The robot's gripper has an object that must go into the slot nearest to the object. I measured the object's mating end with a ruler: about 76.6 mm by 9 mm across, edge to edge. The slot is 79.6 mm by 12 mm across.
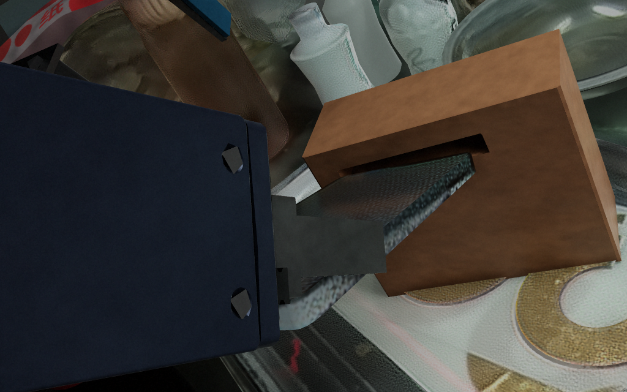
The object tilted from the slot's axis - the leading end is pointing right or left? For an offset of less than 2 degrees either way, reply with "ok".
right

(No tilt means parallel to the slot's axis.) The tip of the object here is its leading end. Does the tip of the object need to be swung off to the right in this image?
No.

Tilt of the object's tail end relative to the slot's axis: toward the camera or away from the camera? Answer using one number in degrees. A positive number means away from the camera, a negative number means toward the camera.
-16

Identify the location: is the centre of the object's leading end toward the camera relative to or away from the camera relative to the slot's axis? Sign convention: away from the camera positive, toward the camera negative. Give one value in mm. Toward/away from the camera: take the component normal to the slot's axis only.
0

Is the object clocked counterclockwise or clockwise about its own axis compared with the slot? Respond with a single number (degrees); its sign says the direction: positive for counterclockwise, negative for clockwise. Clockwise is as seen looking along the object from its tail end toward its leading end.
0

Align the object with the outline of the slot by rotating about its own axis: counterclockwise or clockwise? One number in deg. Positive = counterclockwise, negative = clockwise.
0

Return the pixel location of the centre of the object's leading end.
[407, 172]

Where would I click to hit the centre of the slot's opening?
[409, 161]

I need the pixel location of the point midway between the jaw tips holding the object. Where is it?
[275, 258]

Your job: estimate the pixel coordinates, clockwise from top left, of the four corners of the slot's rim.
[336, 170], [481, 133], [489, 152], [346, 187]

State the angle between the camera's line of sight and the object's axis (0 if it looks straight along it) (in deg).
30

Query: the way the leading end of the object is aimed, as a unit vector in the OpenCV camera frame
[0.52, -0.32, 0.79]

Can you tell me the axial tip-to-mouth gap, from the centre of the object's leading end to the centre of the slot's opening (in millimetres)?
9

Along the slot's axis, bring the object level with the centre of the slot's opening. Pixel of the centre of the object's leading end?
[409, 161]

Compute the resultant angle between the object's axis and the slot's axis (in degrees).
25
